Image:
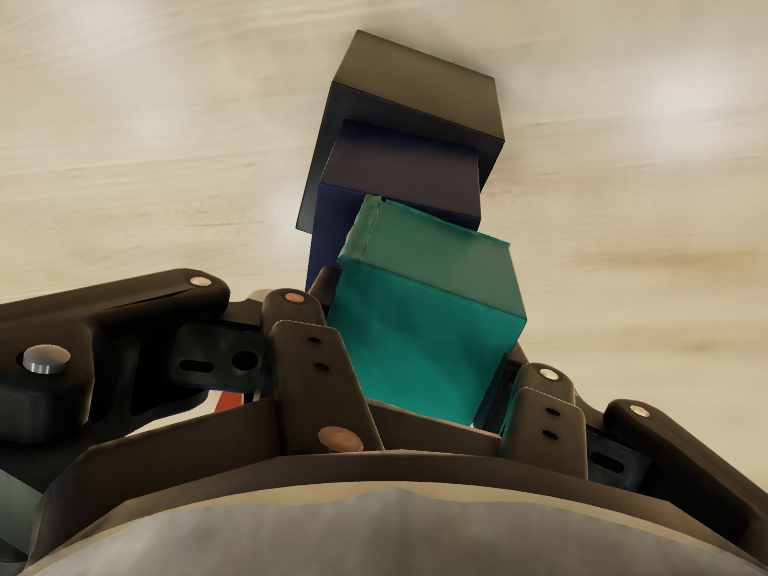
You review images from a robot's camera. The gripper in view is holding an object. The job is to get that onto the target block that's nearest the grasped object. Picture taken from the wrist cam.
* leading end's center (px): (413, 280)
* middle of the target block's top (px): (385, 266)
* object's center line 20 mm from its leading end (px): (410, 311)
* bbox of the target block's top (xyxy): [301, 182, 483, 336]
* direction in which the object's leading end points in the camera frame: [0.09, -0.45, 0.89]
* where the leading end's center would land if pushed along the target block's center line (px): (414, 270)
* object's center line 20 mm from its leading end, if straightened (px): (409, 323)
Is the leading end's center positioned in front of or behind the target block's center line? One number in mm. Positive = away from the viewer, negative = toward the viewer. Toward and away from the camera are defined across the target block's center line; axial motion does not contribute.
0
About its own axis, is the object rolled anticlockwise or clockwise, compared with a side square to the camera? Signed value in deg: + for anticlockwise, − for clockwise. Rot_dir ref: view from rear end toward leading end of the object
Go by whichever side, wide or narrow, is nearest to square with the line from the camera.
-14
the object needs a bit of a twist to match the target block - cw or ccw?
ccw
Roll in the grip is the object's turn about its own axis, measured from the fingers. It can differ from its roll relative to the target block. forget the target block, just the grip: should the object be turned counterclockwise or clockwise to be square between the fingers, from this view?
counterclockwise
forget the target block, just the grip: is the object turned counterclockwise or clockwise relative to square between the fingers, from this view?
clockwise
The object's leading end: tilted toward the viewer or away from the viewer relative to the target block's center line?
away
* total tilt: 12 degrees
